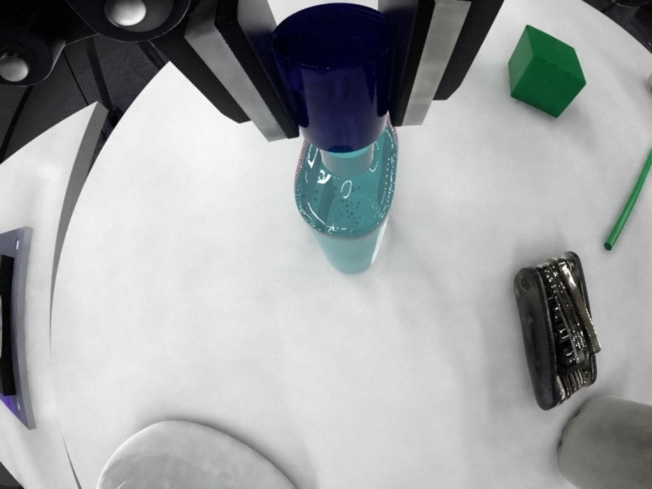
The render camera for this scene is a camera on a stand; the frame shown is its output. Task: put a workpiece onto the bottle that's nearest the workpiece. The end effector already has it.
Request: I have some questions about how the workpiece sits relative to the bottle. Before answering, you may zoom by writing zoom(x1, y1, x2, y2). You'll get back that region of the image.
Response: zoom(230, 0, 470, 240)
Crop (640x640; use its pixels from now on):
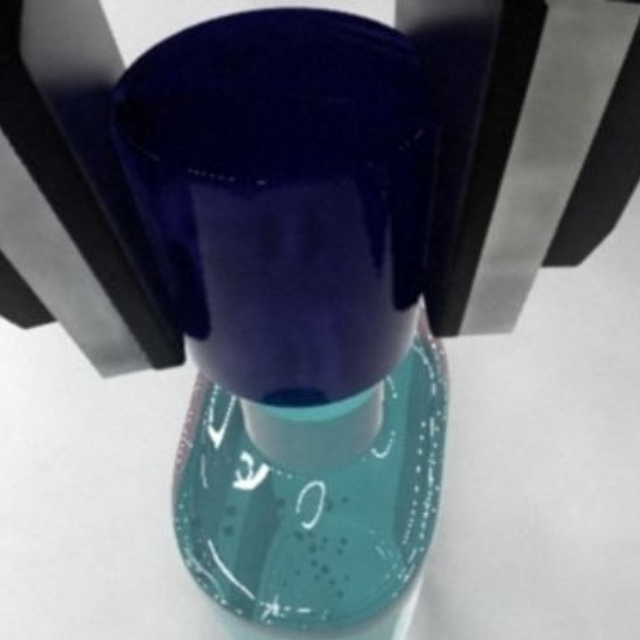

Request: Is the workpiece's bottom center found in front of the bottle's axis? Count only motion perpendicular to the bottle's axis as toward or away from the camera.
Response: no

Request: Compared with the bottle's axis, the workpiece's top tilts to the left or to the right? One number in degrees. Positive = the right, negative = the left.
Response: 0

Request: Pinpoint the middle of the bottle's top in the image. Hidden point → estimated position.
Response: (314, 409)

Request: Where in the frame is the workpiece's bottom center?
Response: (298, 312)

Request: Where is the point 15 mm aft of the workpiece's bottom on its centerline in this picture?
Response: (287, 197)

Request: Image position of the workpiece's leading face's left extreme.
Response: (181, 323)

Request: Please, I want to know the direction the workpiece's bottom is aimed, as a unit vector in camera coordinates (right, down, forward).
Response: [0.10, 0.23, 0.97]

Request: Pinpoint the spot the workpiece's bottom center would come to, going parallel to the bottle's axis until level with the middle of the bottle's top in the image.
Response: (306, 395)

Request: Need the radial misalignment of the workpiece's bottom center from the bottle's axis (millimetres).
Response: 2 mm
